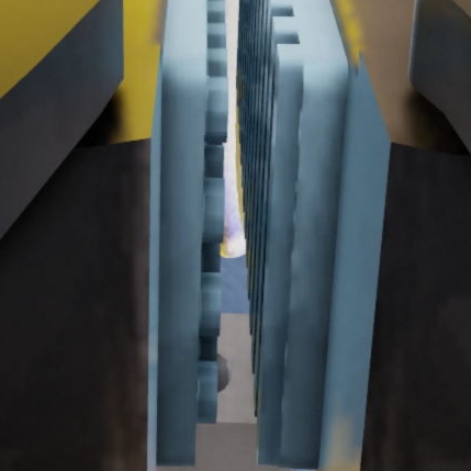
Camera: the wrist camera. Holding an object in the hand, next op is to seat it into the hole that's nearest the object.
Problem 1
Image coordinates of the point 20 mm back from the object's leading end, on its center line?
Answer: (229, 59)
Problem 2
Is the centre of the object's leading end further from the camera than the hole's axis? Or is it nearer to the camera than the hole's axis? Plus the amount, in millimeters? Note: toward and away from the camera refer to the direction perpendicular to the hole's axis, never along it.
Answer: Nearer, 4.1 mm
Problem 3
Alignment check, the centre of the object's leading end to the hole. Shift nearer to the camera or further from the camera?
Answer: Further
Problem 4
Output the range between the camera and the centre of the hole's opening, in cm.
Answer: 14.5 cm
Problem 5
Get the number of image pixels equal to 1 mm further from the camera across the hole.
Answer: 6.5
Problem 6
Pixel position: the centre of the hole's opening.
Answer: (195, 373)
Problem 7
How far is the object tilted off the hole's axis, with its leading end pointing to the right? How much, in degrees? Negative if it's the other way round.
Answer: -1
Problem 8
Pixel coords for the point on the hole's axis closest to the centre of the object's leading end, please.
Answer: (187, 228)
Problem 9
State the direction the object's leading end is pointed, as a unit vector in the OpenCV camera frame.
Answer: [0.04, 0.90, 0.42]
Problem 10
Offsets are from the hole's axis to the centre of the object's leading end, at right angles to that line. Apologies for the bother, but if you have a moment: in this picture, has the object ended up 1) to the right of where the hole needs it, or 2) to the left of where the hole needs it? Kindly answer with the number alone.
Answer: 1
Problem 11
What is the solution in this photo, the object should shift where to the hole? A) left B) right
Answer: A
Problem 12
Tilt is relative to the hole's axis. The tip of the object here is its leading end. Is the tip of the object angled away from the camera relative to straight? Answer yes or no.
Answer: no
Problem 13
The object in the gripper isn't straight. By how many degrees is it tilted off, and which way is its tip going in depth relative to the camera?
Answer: 12°, tip toward the camera
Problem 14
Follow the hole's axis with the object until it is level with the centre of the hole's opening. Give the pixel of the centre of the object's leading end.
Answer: (236, 398)
